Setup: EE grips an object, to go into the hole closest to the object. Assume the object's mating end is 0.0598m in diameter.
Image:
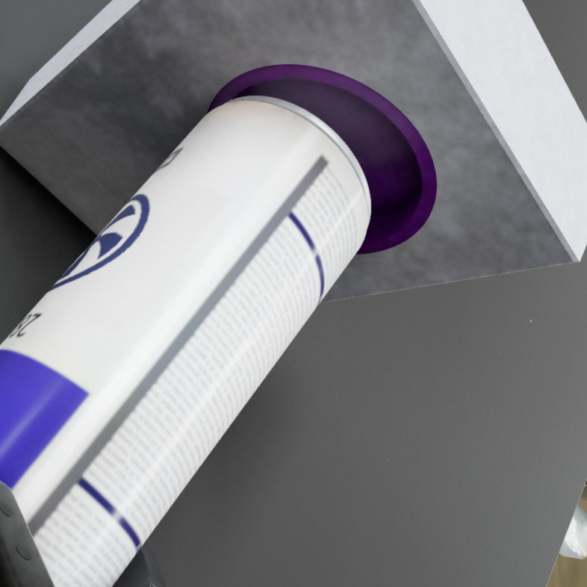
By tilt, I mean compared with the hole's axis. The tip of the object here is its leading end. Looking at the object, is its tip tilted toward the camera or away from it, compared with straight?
away
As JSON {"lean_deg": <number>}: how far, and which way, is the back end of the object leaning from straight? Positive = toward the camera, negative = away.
{"lean_deg": 2.2}
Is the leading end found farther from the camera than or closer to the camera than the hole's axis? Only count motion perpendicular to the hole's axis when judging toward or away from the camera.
Farther
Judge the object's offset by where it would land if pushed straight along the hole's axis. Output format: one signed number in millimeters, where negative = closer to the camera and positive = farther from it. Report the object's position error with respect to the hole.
4.7
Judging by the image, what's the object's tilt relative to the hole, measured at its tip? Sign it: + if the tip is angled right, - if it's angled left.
8.1°
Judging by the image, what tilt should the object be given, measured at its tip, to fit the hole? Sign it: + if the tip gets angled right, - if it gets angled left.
-8.1°
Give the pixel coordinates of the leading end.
[282, 183]
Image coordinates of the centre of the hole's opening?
[312, 171]
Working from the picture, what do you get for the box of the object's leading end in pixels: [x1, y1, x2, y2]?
[201, 94, 372, 258]
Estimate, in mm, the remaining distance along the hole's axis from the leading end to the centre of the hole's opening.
5.0 mm
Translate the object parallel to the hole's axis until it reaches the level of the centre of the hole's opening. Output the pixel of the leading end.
[289, 171]
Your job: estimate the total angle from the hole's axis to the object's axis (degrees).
8.4
